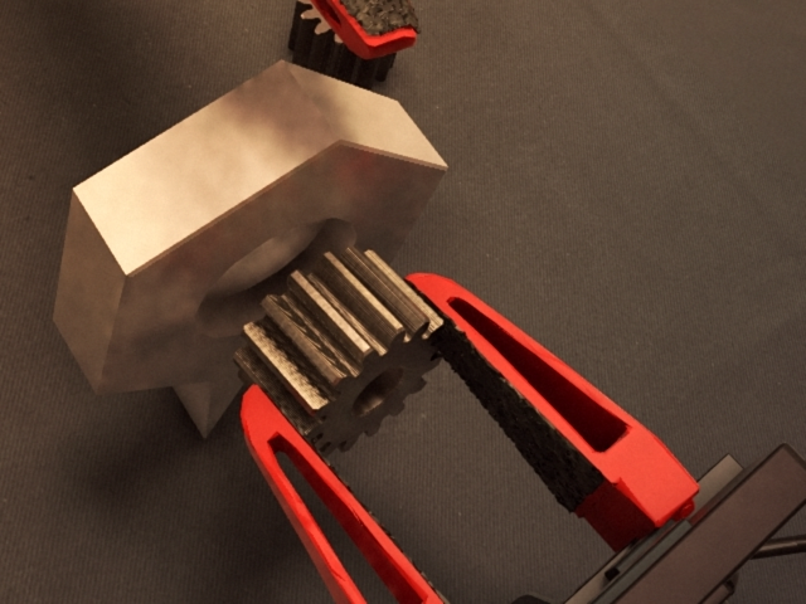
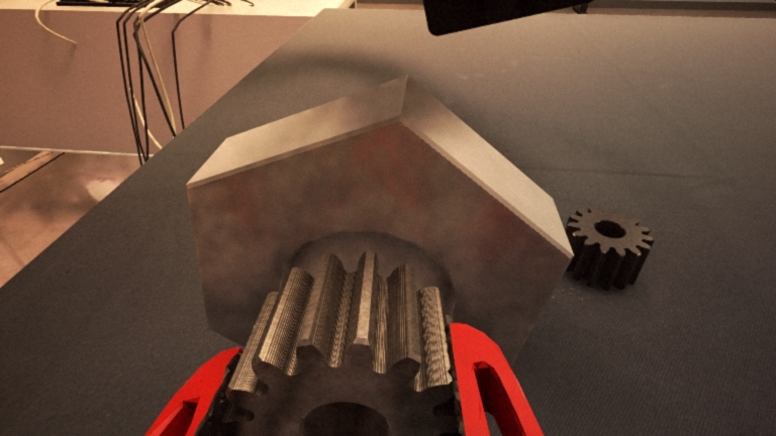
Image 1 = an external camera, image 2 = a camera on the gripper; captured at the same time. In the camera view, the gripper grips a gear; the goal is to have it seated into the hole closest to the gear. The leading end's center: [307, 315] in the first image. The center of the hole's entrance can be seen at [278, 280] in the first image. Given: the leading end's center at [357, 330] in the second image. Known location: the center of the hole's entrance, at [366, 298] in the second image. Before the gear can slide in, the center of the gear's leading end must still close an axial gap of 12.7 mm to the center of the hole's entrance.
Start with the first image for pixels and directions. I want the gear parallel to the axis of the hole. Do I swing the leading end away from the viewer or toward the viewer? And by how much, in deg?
7° toward
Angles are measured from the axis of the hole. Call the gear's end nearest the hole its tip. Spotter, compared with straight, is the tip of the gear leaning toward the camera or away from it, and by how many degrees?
Away from the camera, 7°
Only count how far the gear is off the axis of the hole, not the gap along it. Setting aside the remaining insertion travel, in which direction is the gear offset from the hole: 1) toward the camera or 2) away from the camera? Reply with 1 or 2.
1
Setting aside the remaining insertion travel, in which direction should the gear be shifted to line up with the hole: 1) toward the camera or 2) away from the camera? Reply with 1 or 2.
2
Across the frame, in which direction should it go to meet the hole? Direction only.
left
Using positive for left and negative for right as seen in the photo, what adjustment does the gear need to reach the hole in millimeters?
+1.2 mm
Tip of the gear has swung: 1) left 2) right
1
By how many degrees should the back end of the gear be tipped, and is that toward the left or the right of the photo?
8°, toward the left.
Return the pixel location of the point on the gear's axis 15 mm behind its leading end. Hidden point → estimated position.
[348, 359]
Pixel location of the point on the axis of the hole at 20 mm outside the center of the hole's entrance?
[323, 347]
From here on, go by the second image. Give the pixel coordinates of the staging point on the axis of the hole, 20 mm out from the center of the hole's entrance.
[354, 368]
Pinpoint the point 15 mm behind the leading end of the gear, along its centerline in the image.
[351, 384]
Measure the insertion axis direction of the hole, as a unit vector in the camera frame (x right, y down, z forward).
[0.10, -0.60, 0.80]
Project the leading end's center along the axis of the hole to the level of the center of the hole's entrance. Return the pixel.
[365, 288]
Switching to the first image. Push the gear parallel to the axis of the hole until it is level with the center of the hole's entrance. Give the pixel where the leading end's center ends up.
[279, 272]
